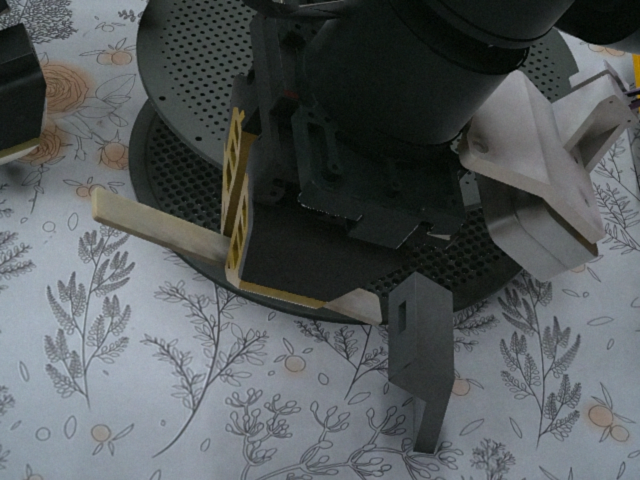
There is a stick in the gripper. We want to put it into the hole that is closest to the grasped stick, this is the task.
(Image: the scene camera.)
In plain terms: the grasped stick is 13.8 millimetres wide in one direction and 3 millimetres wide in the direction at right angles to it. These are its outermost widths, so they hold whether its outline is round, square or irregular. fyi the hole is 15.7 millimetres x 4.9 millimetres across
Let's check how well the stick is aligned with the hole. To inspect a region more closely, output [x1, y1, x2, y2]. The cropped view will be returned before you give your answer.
[330, 300, 430, 400]
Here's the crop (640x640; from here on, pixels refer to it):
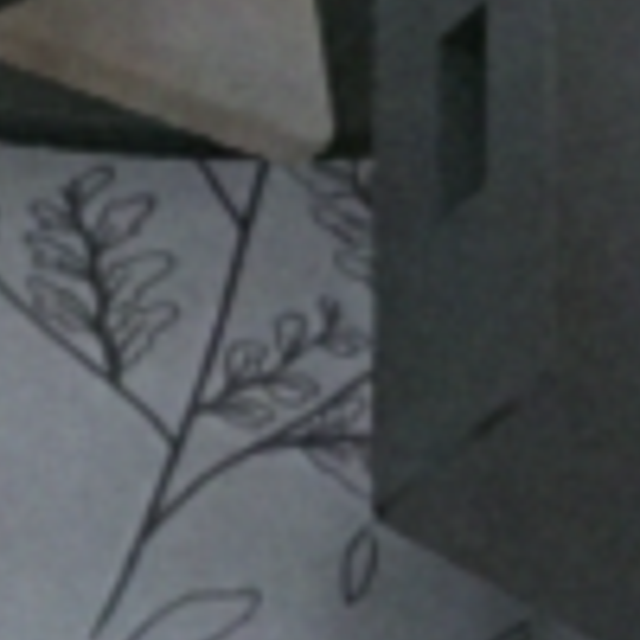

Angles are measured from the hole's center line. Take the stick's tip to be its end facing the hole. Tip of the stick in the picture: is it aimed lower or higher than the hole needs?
higher

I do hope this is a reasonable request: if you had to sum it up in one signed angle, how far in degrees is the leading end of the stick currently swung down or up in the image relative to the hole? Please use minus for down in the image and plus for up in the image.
+7.1°

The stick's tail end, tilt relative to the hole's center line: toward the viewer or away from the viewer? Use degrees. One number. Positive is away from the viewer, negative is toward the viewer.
-8.9

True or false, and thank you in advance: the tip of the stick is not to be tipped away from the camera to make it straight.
True

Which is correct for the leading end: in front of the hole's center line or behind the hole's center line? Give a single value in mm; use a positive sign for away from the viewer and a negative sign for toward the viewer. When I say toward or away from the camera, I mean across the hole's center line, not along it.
+1.0
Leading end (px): [310, 72]
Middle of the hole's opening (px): [463, 110]
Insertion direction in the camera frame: [0.79, 0.46, 0.41]
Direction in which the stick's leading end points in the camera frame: [0.78, 0.31, 0.54]
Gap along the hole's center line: 9.9 mm
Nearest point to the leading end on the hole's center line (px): [338, 39]
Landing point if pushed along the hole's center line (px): [435, 143]
